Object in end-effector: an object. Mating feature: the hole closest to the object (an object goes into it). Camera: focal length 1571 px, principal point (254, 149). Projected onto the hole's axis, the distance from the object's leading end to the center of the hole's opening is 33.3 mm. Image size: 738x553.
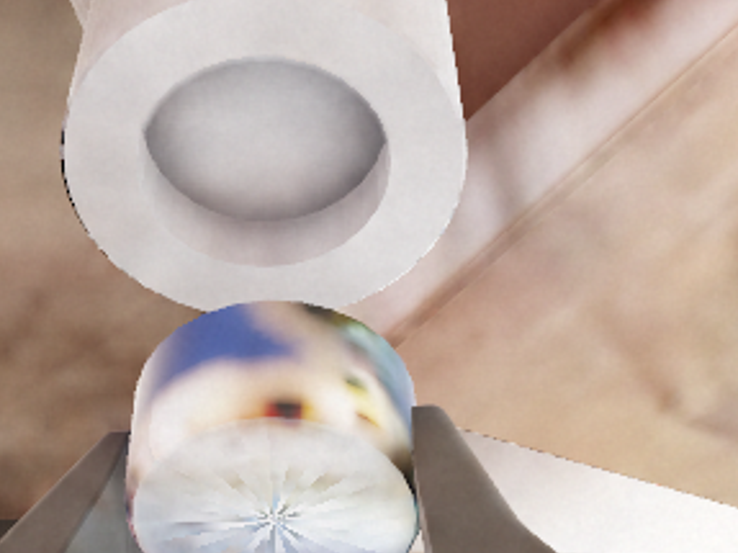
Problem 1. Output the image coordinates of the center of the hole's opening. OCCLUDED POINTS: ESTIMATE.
(262, 166)
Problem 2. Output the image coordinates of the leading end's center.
(275, 407)
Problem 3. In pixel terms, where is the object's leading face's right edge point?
(415, 412)
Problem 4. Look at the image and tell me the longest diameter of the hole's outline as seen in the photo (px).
255 px
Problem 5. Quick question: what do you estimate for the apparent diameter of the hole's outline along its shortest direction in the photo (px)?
208 px
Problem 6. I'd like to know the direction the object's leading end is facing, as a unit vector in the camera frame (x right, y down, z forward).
[0.02, -0.56, 0.83]
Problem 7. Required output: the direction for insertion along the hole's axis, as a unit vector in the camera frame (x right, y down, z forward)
[0.03, -0.56, 0.83]
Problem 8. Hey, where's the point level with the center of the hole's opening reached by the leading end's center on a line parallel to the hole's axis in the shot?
(279, 221)
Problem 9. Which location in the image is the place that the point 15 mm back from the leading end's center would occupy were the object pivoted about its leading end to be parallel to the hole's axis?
(272, 513)
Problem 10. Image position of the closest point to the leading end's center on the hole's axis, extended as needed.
(255, 349)
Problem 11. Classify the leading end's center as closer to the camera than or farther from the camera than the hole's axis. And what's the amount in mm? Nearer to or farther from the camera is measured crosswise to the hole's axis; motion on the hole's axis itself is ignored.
Farther, 8 mm
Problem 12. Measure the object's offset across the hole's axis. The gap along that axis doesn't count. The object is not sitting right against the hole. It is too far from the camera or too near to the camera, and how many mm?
Too far from the camera, by 8 mm.
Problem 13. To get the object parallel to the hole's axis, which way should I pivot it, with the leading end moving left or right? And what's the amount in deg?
0°
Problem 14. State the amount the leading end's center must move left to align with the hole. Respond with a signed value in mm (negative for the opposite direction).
2
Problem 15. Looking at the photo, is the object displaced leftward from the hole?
No
